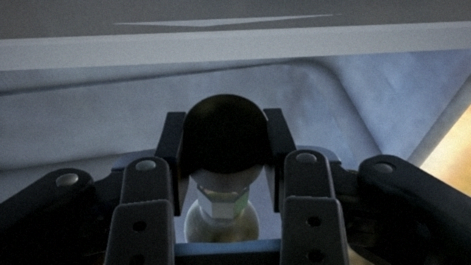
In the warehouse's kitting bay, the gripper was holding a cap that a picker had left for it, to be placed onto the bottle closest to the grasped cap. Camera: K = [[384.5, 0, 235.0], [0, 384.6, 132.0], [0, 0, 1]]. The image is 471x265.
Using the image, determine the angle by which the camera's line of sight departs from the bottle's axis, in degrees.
29.9°
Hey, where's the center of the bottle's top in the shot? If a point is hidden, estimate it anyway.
(223, 179)
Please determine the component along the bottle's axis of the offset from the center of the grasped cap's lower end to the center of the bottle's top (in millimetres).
31.9 mm
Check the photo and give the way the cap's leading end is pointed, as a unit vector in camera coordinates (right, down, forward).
[-0.03, 0.49, 0.87]
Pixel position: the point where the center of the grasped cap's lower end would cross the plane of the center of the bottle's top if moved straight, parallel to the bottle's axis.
(224, 194)
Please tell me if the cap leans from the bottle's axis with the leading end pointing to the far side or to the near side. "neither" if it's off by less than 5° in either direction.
far side
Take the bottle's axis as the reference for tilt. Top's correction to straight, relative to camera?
7.4° away from the camera.
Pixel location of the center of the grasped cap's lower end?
(224, 155)
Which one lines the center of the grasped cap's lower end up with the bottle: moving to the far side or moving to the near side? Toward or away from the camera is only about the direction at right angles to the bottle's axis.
far side
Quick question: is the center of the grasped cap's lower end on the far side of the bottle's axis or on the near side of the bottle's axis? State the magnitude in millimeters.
near side, 7.8 mm
